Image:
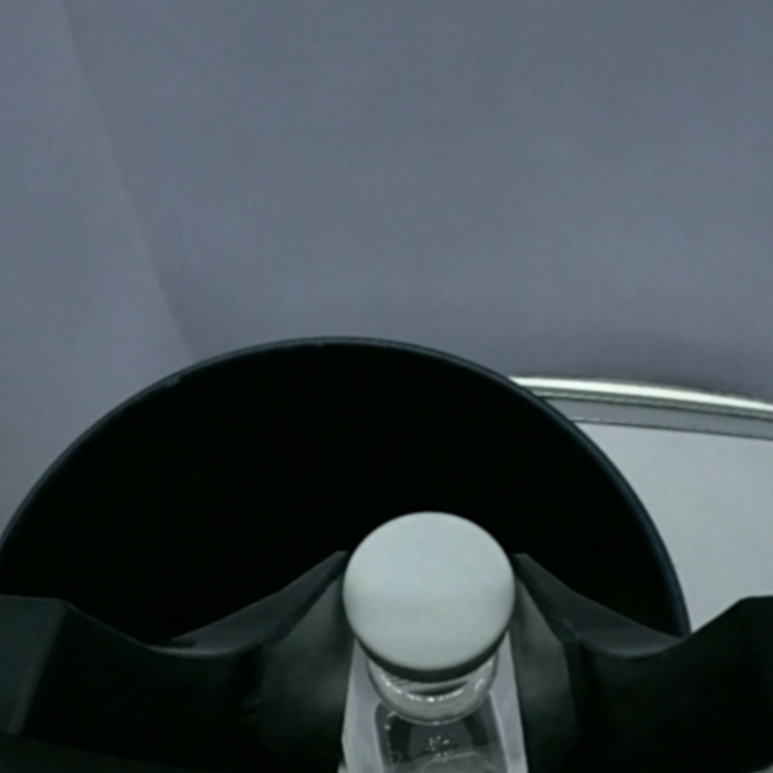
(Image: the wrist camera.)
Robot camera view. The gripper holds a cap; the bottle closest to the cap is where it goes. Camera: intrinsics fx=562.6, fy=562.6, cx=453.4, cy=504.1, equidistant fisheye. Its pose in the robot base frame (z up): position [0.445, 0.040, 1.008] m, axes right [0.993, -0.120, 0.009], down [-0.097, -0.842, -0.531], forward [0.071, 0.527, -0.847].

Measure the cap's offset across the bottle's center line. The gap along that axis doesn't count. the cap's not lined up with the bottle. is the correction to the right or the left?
to the left
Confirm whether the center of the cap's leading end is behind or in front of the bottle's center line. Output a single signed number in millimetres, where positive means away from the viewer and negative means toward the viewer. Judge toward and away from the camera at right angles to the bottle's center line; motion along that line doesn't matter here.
1.5
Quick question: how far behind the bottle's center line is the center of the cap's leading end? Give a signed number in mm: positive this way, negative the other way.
1.5
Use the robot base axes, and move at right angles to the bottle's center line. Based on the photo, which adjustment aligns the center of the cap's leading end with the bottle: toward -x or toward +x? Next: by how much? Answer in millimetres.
0.9 mm -x
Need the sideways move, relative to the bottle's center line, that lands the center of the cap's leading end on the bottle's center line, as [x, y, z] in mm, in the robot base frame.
[-0.9, -1.5, 0.0]
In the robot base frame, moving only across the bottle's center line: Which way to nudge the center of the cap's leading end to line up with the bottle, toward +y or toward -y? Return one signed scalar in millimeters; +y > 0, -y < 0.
-1.5
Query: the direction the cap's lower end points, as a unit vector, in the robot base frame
[0.00, 0.00, -1.00]
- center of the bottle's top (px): (429, 641)
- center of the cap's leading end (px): (430, 605)
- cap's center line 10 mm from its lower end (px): (428, 589)
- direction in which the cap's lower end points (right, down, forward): [-0.01, 0.53, 0.85]
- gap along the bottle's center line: 23.6 mm
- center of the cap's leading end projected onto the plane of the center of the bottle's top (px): (432, 636)
